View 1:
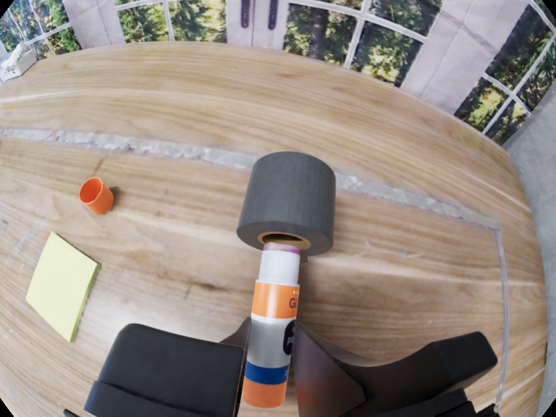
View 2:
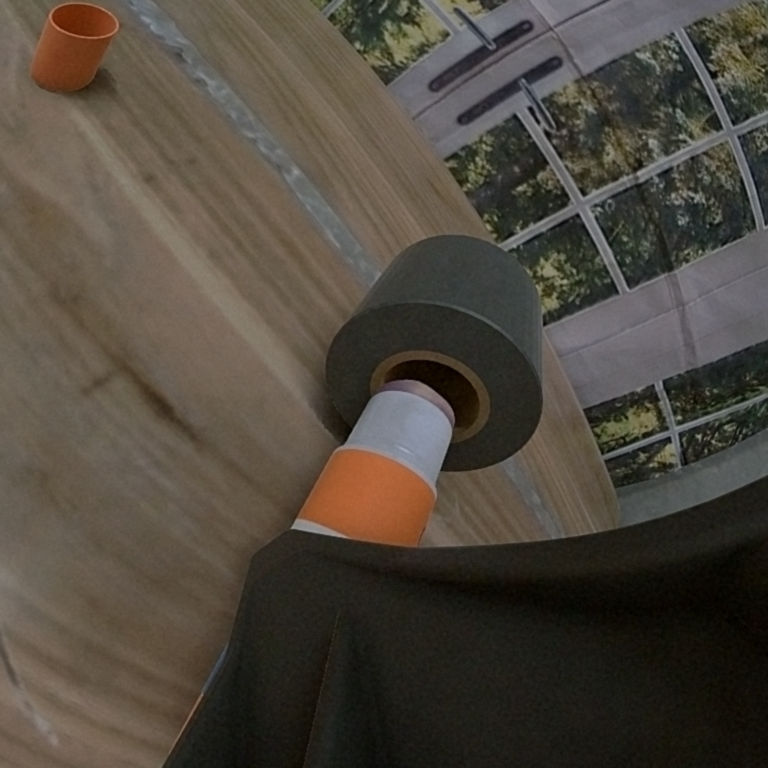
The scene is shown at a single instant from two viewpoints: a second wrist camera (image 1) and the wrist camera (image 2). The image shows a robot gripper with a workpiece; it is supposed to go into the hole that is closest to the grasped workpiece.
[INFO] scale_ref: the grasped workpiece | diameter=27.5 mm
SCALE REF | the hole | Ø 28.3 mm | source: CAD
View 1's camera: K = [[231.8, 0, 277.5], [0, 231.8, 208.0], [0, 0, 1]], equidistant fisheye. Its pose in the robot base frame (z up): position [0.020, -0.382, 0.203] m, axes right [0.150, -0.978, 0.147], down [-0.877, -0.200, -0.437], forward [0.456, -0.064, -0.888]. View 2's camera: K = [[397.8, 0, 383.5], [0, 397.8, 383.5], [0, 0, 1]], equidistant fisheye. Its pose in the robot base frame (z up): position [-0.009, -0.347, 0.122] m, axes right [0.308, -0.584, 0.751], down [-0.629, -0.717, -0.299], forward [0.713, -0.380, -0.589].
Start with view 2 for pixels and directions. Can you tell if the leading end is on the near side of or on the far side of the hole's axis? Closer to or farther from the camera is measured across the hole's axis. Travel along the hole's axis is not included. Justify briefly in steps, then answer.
View 2: leading end at [415, 406], hole at [428, 401]
View 1: leading end at [282, 245], hole at [284, 242]
Let g be the gap along the axis, d the offset away from view 2's camera, and s the offset to the right in view 2
s ≈ -2.8 mm
In view 2 it looks 2.4 mm out along the axis: 0.7 g + 0.71 d + 0.01 s = 2.4
In view 1 it looks 2.1 mm out along the axis: 0.94 g + 0.27 d - 0.19 s = 2.1
Solving: g = 1.0 mm, d = 2.5 mm
Answer: far side

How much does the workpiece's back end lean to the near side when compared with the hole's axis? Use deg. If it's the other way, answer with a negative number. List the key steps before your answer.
Leading end at [415, 406]
30 mm back along its center line: [373, 498]
If it were straight, that would be at [382, 494]
The difference has a component of 8.1 px to the far side
At about 2.15 px/mm, that's 8.1 / 2.15 = 3.8 mm
Its back end leans asin(3.8 / 30) = 7° that way, so its leading end points to the near side
Answer: -7

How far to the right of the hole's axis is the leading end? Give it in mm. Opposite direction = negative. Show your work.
Leading end at [415, 406], hole at [428, 401]
Gap along the axis ≈ 1.0 mm
Pushed straight in, it lands at [416, 404]
Its miss has a component of 10.2 px left
Scale that way ≈ 3.62 px/mm
Offset = 10.2 / 3.62 = 2.8 mm
Answer: -2.8

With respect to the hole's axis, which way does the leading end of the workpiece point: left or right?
right
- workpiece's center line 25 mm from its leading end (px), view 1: [277, 283]
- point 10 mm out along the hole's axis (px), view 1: [281, 257]
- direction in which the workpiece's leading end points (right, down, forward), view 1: [0.12, -0.93, 0.34]
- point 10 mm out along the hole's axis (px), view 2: [419, 427]
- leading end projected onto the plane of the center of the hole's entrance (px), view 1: [282, 243]

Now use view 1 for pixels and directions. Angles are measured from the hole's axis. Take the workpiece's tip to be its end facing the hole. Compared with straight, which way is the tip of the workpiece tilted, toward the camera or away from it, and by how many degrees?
Toward the camera, 8°

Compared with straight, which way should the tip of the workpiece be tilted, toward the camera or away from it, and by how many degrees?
Away from the camera, 8°

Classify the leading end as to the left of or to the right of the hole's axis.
left
